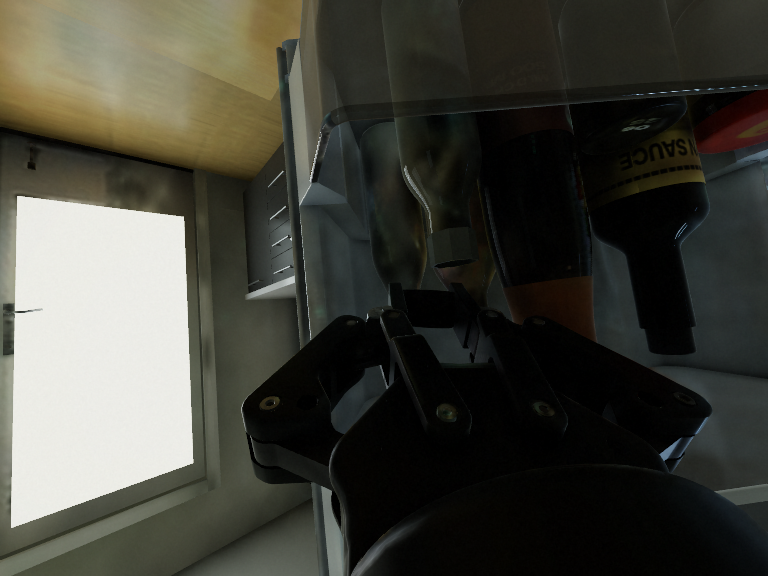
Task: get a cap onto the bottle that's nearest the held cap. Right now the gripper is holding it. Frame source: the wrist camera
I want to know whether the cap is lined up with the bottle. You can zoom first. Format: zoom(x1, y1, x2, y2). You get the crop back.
zoom(350, 230, 530, 410)
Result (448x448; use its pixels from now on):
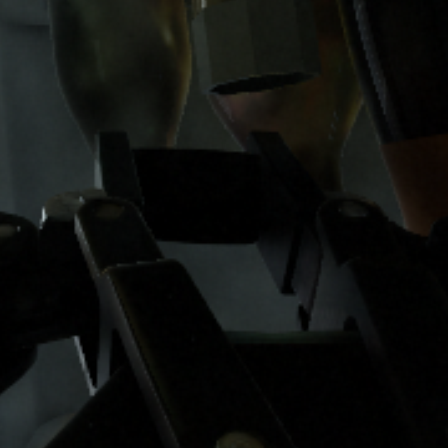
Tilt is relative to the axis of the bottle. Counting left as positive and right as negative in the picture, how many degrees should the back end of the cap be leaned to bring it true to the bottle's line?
-10.0°
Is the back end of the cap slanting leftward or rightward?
It slants leftward.
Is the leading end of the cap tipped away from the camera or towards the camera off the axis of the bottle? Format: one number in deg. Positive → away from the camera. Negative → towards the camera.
-0.5
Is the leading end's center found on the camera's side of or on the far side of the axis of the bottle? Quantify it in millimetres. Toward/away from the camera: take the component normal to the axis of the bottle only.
Hard to tell from this view: somewhere between 1.0 mm to the camera's side and 14.0 mm to the far side. A closer look or another angle would help.
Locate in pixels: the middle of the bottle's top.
[259, 84]
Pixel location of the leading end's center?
[194, 151]
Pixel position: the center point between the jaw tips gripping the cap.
[182, 169]
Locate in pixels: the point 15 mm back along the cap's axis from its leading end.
[191, 217]
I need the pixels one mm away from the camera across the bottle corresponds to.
0.7
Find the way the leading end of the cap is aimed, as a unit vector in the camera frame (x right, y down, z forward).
[0.05, -1.00, 0.04]
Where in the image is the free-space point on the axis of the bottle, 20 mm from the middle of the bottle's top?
[272, 176]
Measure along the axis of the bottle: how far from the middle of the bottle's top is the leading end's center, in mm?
12.1 mm
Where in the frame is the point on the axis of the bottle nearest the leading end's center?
[267, 140]
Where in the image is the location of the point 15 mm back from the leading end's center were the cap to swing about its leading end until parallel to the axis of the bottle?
[202, 217]
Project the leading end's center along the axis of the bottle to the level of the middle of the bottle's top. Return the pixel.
[187, 99]
